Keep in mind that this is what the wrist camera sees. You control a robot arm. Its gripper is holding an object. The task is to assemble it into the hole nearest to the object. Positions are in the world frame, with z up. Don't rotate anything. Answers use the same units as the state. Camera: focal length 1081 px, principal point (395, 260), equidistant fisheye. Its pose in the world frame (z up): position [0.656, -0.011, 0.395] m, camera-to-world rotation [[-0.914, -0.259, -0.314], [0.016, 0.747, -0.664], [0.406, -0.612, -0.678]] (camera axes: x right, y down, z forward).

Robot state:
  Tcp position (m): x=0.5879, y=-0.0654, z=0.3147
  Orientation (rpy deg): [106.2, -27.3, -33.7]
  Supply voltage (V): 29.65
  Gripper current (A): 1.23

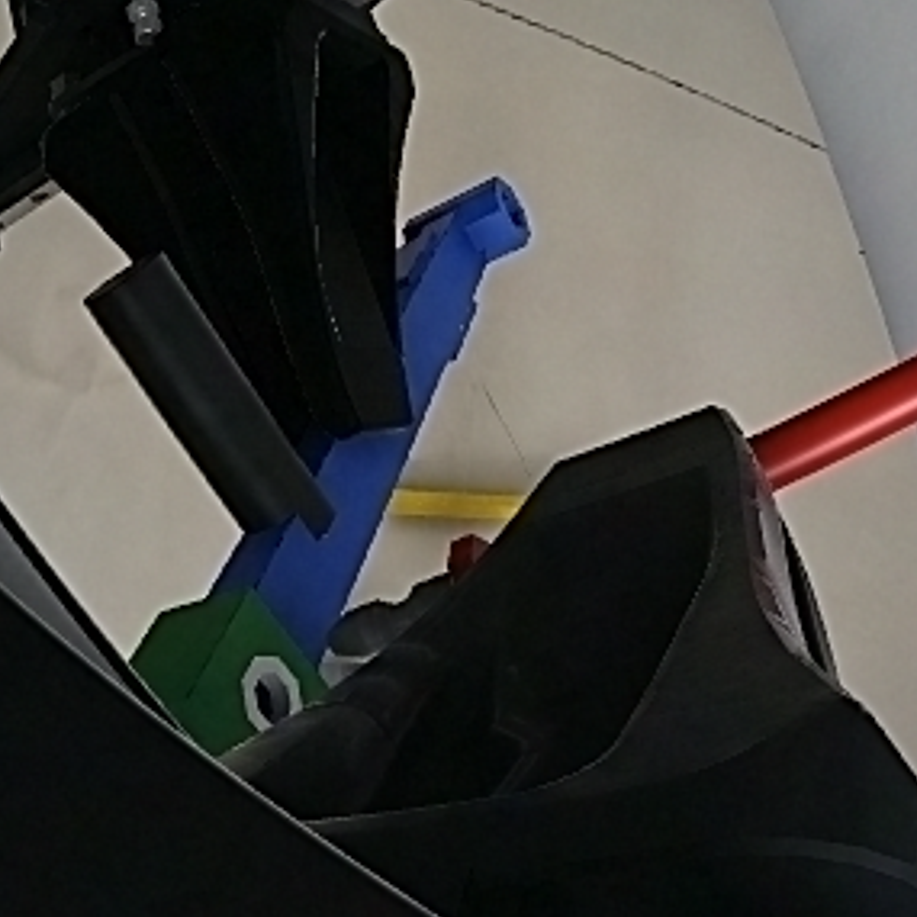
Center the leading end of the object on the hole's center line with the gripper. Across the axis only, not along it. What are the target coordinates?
x=0.5846, y=-0.0617, z=0.3126
